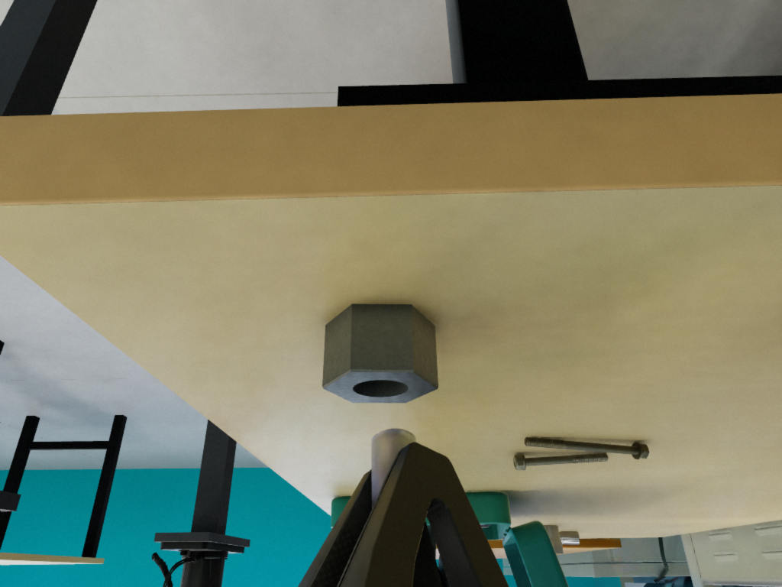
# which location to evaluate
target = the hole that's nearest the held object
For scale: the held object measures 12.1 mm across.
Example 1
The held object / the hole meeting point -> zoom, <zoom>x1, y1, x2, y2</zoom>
<zoom>310, 340, 460, 490</zoom>
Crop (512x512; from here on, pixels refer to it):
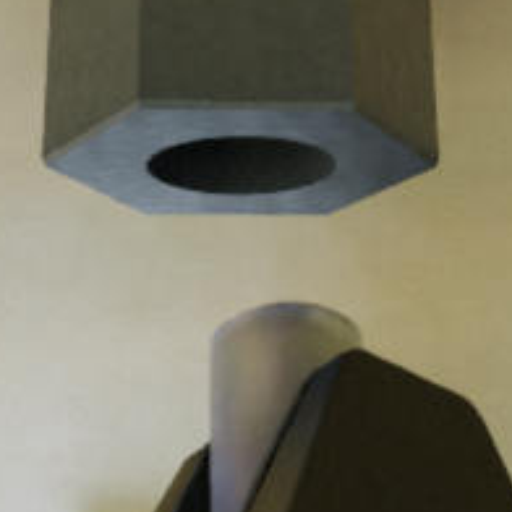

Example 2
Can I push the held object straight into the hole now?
No. Swing the held object's back end 17.3° further from the camera, pivoting on its leading end. Move the held object 3.4 mm to the left and 4.6 mm nearer to the camera. Then push it straight in.

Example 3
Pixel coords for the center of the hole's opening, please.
[241, 166]

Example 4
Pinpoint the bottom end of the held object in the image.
[285, 337]

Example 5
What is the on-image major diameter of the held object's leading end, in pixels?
153

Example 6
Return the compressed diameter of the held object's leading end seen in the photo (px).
78

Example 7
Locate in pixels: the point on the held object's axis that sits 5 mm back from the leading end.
[288, 395]

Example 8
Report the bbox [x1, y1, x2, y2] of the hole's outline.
[146, 136, 336, 194]

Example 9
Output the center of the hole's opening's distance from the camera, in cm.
14.7 cm

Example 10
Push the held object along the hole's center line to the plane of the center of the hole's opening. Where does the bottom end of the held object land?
[283, 183]

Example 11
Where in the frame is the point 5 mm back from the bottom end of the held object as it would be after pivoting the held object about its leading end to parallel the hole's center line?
[286, 402]
